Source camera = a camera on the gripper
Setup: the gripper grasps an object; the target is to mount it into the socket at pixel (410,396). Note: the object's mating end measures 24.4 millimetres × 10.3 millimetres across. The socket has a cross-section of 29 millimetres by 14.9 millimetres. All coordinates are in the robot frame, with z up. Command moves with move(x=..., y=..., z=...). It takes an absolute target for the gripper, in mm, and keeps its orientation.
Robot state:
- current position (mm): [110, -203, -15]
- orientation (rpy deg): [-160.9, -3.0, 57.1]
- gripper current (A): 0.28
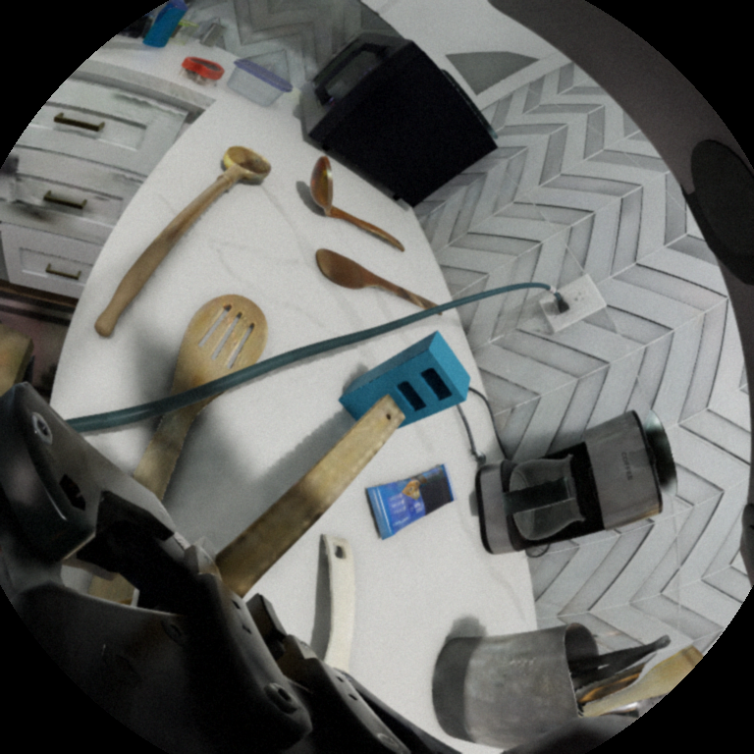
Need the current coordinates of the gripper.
[110, -203, -15]
